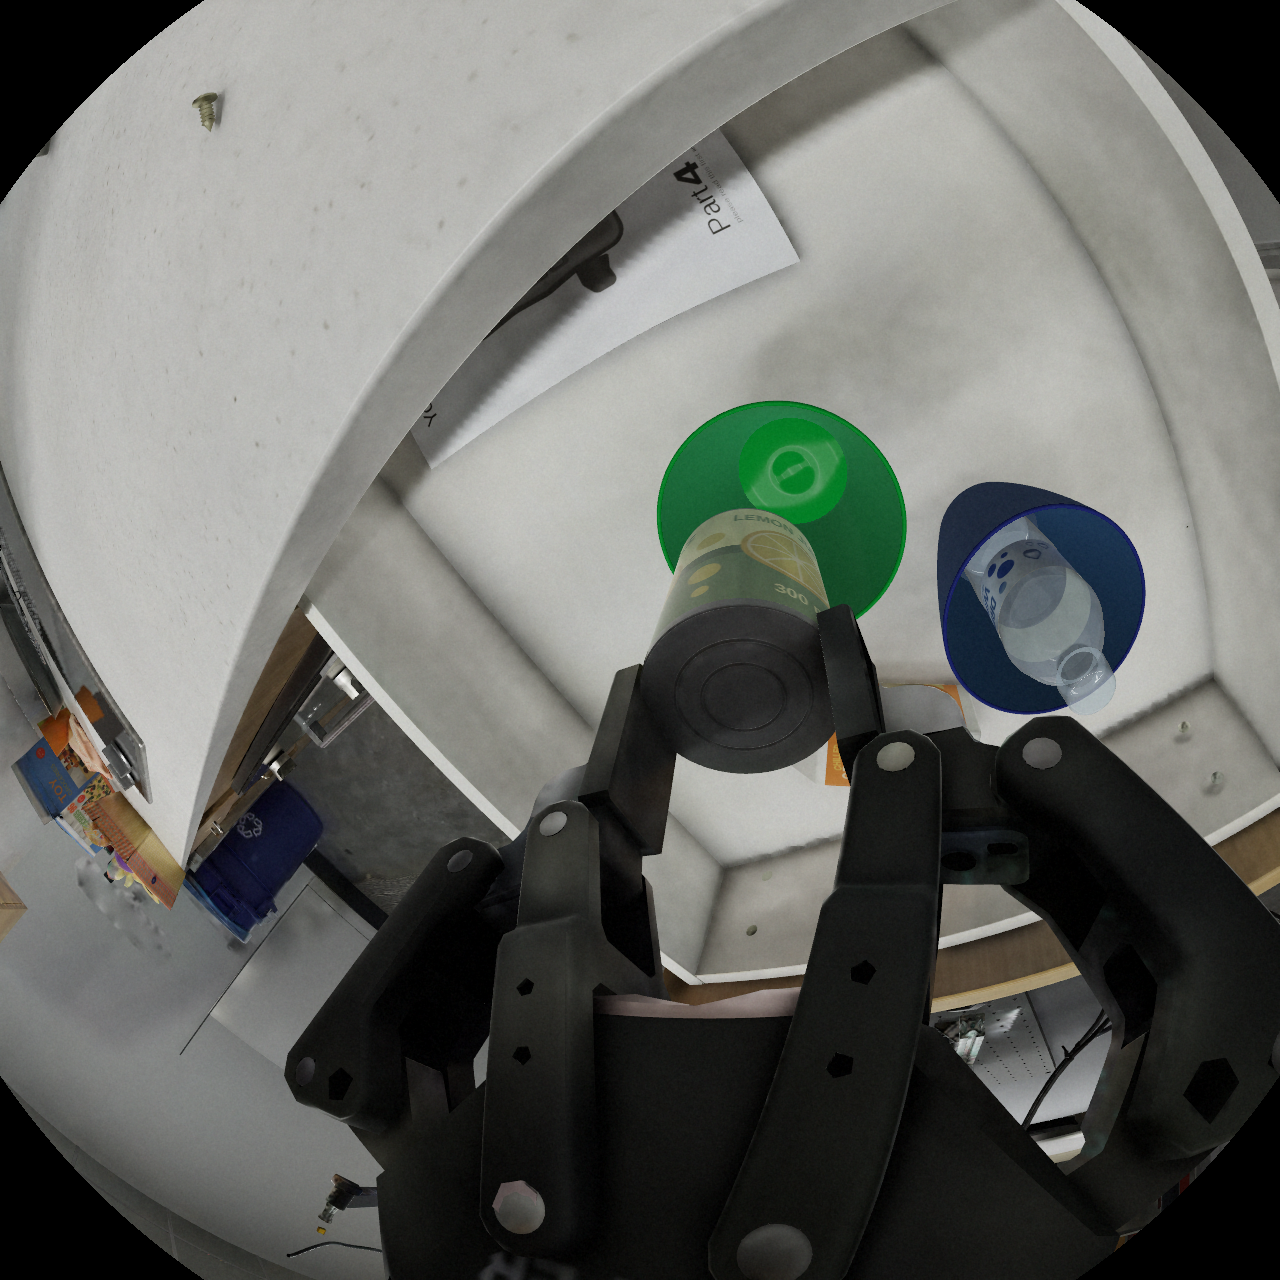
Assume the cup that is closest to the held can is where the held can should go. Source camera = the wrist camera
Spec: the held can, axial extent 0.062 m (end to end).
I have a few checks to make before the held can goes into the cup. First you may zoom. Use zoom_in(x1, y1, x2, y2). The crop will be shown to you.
zoom_in(510, 240, 990, 720)
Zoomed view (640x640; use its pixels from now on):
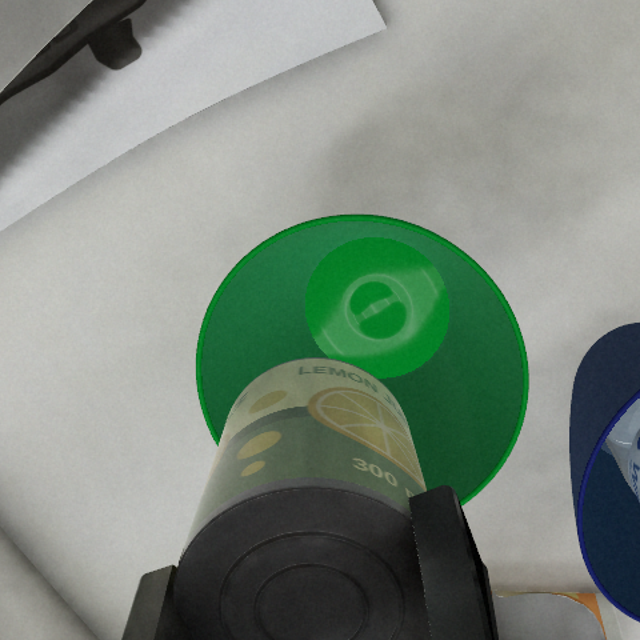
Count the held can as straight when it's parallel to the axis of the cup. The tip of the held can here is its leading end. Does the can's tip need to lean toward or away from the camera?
It needs to lean toward the camera.
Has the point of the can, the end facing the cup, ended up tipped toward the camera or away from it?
Away from it
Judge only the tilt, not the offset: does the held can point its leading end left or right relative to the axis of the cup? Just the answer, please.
Left
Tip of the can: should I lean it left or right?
Right.
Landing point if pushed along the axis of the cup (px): [321, 432]
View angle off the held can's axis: 24°
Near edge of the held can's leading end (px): [340, 359]
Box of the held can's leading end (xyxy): [224, 356, 408, 525]
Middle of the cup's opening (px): [359, 386]
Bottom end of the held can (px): [316, 445]
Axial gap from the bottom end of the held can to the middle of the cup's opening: 7.5 mm
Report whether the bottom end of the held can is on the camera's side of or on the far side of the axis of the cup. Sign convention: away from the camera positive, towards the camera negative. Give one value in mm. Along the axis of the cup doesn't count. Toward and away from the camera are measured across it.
13.9
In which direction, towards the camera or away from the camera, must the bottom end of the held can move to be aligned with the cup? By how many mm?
Towards, 13.9 mm
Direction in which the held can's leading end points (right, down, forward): [0.19, -0.52, 0.84]
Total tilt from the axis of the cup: 7°
